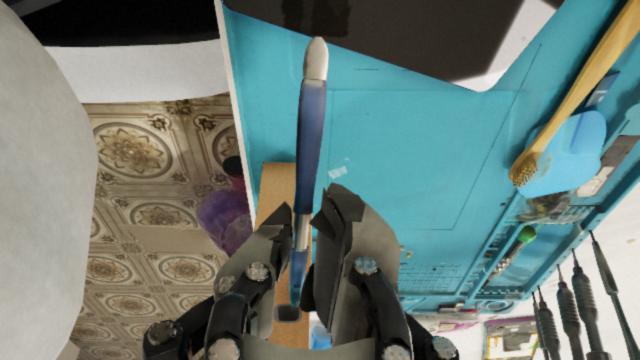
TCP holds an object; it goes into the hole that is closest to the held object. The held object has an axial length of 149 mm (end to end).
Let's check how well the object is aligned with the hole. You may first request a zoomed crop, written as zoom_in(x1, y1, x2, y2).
zoom_in(230, 230, 330, 330)
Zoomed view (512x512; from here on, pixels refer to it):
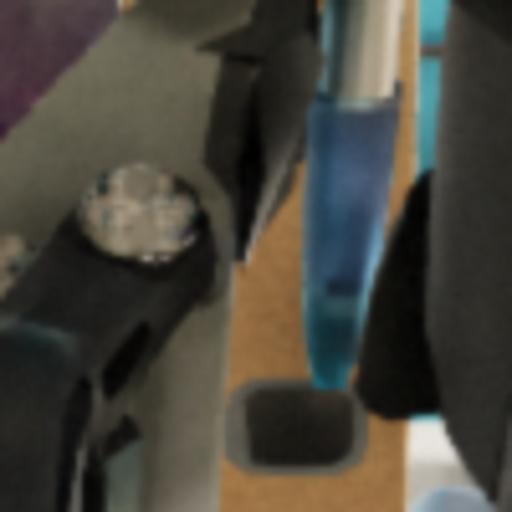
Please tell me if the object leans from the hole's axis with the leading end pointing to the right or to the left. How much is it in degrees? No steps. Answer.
Left, 4 degrees
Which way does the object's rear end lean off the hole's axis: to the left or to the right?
Right
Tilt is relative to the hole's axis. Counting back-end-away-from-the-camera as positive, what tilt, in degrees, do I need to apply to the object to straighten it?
-7 degrees
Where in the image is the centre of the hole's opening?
[296, 426]
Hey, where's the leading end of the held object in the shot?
[330, 384]
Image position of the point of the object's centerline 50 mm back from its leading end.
[357, 80]
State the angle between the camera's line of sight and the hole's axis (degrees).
23 degrees
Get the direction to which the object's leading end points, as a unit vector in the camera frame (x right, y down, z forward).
[-0.09, 0.75, 0.65]
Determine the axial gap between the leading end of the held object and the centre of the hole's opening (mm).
7 mm
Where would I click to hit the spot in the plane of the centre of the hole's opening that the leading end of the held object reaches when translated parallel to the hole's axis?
[331, 413]
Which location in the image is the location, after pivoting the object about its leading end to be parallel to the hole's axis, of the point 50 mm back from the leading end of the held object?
[318, 142]
